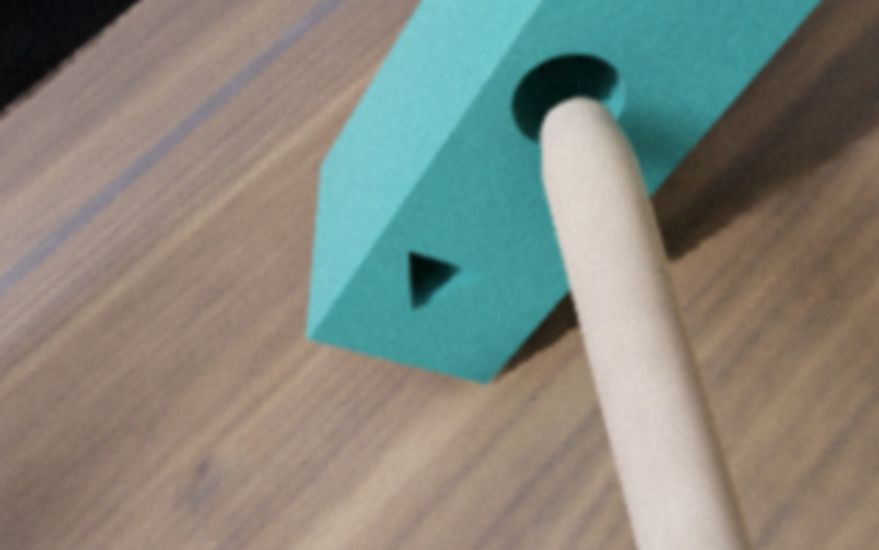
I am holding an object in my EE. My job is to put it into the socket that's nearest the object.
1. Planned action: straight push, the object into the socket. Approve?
Yes. It's lined up and straight, so push it straight in.
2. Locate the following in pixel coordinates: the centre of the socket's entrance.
(568, 102)
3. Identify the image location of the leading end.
(576, 121)
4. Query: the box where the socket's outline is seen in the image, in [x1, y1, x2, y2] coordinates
[511, 54, 625, 147]
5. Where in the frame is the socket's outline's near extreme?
(554, 57)
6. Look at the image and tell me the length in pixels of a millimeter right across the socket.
5.2
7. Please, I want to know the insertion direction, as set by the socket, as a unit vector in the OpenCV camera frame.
[-0.15, -0.57, 0.81]
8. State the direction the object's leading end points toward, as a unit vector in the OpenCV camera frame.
[-0.12, -0.55, 0.83]
